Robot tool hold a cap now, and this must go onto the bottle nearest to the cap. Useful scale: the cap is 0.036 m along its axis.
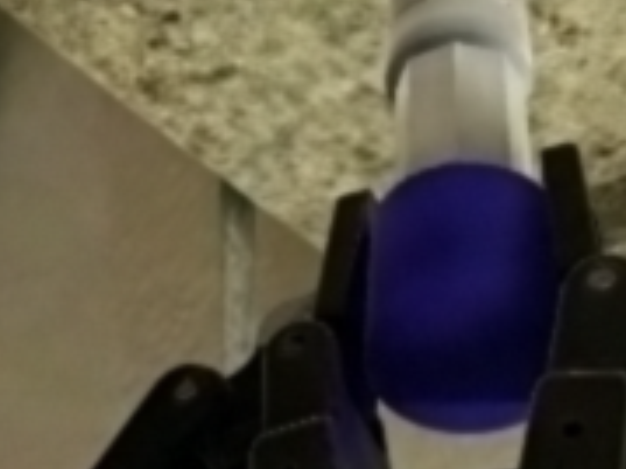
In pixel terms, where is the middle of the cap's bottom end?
(466, 234)

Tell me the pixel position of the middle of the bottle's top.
(462, 200)

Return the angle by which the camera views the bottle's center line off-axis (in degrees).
56.6°

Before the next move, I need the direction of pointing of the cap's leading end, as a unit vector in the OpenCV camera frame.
[-0.02, -0.68, 0.73]

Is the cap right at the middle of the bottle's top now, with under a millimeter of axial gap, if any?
No

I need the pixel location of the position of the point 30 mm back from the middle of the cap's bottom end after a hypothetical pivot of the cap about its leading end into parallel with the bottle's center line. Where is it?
(471, 382)

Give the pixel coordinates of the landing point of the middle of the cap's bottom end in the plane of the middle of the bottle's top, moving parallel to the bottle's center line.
(463, 159)

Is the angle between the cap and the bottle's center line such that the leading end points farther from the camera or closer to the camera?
Farther

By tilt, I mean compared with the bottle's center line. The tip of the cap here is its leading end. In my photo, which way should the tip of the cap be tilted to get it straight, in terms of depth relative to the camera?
Toward the camera

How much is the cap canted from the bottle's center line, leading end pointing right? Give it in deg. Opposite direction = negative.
+0.2

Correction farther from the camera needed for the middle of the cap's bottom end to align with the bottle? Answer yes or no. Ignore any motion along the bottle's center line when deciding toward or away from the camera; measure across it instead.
Yes
